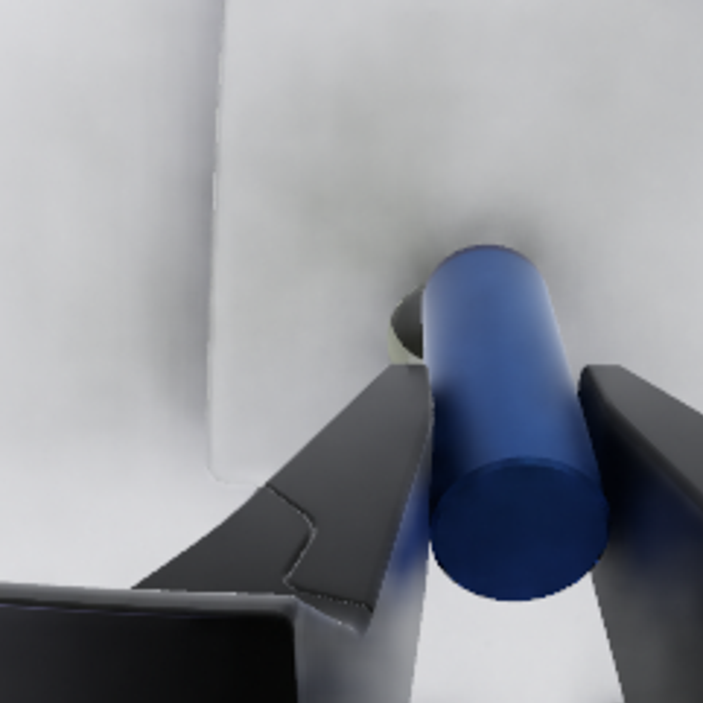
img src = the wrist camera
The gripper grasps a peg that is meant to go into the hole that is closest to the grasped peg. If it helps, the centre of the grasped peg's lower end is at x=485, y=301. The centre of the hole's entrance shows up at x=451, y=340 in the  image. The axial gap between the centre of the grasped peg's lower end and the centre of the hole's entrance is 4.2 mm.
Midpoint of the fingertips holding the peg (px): x=488, y=412
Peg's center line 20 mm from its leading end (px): x=497, y=377
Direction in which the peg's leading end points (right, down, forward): [0.02, -0.41, 0.91]
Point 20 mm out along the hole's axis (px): x=458, y=395
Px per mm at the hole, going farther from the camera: 7.2
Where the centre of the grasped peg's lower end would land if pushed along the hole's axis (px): x=482, y=292
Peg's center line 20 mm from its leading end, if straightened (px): x=497, y=353
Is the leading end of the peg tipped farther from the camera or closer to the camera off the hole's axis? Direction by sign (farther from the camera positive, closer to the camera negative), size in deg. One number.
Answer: -8.1
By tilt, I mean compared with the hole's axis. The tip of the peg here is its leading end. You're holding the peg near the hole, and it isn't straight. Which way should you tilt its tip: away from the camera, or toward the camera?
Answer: away
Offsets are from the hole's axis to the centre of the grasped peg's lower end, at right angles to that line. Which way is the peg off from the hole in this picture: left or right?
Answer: right
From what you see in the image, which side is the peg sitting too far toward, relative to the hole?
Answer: The right
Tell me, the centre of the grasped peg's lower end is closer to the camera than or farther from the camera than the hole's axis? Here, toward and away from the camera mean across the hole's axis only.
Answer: Closer
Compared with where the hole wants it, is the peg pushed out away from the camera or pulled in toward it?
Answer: Pulled in
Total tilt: 8.2 degrees
